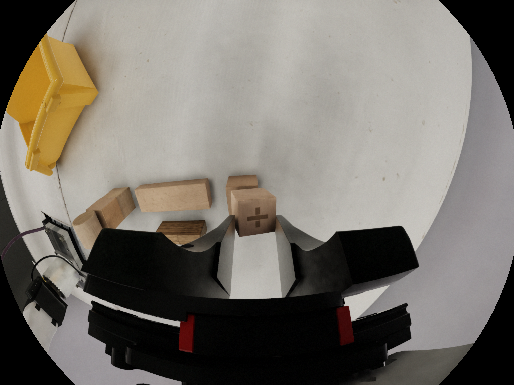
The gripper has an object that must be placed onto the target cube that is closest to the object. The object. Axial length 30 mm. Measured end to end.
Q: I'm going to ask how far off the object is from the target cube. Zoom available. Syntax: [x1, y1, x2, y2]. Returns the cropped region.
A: [200, 170, 300, 270]
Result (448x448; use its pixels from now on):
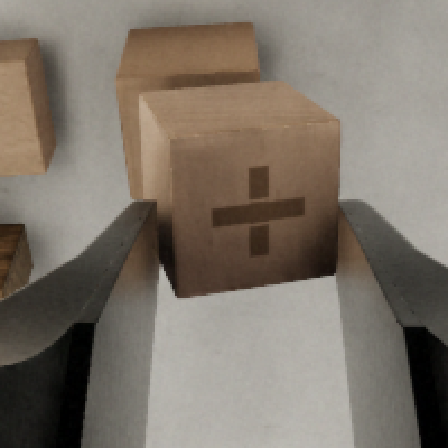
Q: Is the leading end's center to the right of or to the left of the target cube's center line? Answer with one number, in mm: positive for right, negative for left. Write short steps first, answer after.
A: Leading end at (214, 156), target cube at (192, 138)
Gap along the axis ≈ 9.1 mm
Pushed straight on, it lands at (214, 135)
Its miss has a component of 22.0 px right
Scale that way ≈ 4.71 px/mm
Offset = 22.0 / 4.71 = 4.7 mm
Final answer: 4.7
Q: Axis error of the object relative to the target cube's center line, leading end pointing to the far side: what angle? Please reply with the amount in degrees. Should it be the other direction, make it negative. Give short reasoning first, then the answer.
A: Leading end at (214, 156)
30 mm back along its center line: (259, 212)
If it were straight, that would be at (214, 241)
The difference has a component of 25.9 px to the near side
At about 4.88 px/mm, that's 25.9 / 4.88 = 5.3 mm
Its back end leans asin(5.3 / 30) = 10° that way, so its leading end points to the far side
Final answer: 10
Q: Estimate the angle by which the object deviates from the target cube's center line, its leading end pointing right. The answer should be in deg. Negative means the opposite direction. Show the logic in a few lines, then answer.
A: Leading end at (214, 156)
30 mm back along its center line: (259, 212)
If it were straight, that would be at (214, 241)
The difference has a component of 43.6 px right
At about 5.9 px/mm, that's 43.6 / 5.9 = 7.4 mm
Its back end leans asin(7.4 / 30) = 14° that way, so its leading end points left
Final answer: -14
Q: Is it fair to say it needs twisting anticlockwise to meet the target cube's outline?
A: Yes
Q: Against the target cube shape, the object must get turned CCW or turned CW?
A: CCW
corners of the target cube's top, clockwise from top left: (113, 77), (260, 68), (266, 194), (129, 202)
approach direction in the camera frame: [-0.05, -0.43, 0.90]
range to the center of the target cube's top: 17.3 cm
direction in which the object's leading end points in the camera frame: [-0.30, -0.25, 0.92]
